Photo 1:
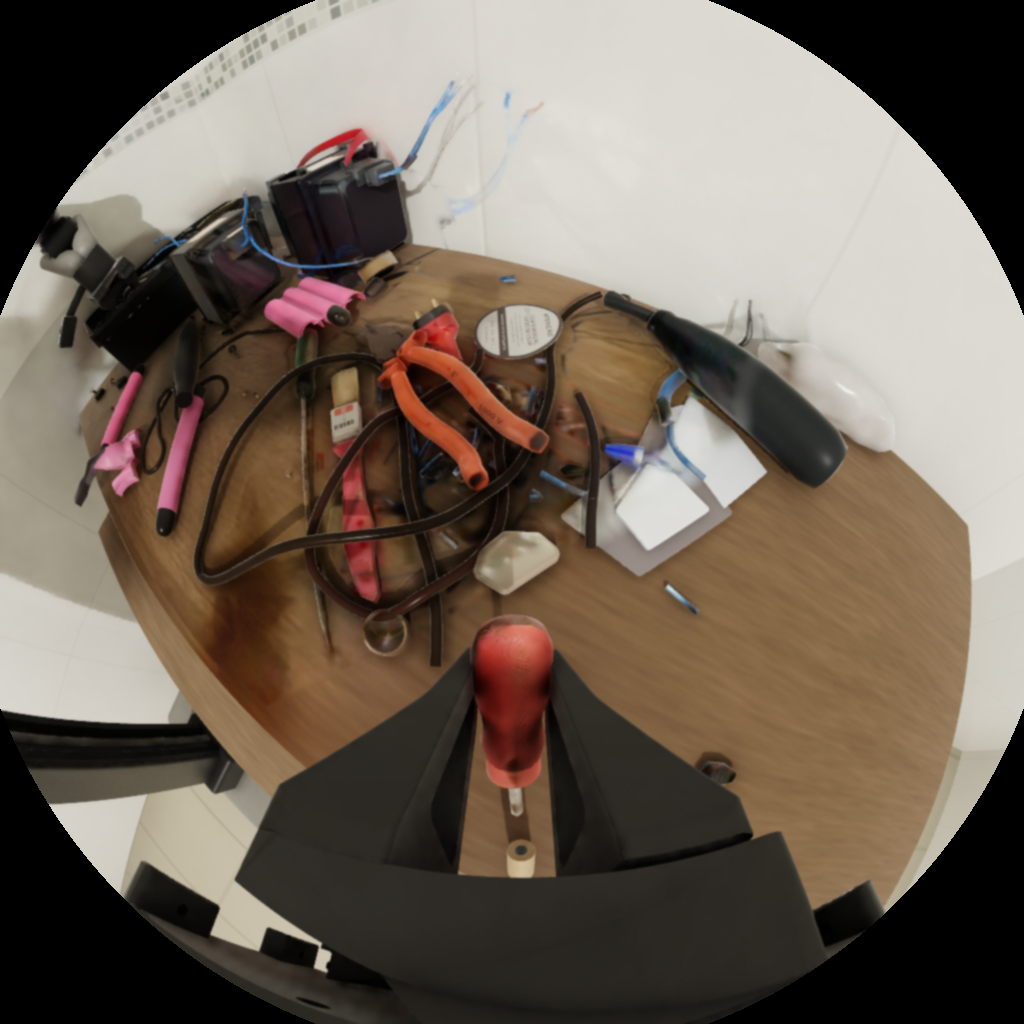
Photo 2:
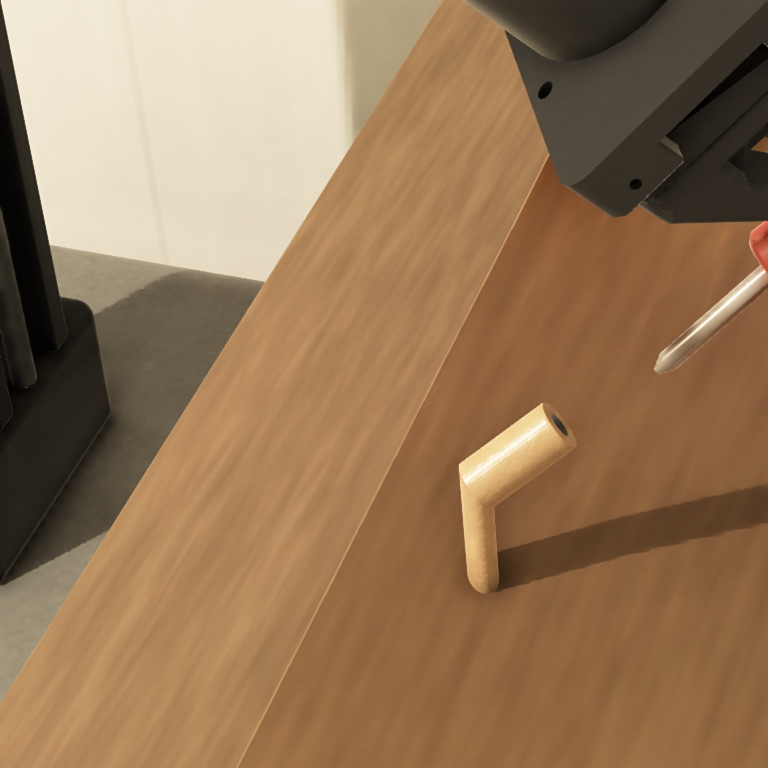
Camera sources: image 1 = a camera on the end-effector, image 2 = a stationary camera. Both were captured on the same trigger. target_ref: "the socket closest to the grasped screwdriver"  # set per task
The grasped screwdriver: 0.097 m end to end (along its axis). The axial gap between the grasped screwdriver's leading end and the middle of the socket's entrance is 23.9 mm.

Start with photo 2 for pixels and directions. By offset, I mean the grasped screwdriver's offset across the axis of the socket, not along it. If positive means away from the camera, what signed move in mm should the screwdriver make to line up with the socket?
-4.8 mm

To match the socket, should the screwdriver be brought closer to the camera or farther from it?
Closer

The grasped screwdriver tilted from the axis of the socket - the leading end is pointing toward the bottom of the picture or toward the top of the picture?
down

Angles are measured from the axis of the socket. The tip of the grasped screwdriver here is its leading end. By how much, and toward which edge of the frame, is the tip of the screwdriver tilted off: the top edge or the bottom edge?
3° toward the bottom edge

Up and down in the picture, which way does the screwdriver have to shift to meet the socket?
Up

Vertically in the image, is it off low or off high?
Low

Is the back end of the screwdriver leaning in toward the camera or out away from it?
toward

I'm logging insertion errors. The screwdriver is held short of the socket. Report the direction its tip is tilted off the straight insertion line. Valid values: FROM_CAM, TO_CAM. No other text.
FROM_CAM

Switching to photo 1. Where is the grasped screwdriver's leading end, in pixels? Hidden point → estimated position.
[517, 814]

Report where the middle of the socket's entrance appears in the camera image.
[521, 850]

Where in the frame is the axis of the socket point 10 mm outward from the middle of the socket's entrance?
[521, 840]

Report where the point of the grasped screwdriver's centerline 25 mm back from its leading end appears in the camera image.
[516, 783]

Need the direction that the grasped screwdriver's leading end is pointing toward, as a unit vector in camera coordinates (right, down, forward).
[0.02, 0.97, 0.26]

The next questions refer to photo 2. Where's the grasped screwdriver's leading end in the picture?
[656, 371]

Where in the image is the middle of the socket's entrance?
[559, 424]

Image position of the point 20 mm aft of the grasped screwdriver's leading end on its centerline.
[724, 315]

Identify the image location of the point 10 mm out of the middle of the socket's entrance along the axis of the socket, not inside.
[594, 399]

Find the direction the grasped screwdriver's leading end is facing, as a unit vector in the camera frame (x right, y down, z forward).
[-0.72, 0.62, 0.33]

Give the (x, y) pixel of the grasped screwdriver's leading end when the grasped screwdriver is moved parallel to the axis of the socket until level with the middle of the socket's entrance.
[571, 432]

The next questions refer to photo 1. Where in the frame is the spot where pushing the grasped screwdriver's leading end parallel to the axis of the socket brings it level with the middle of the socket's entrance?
[517, 840]
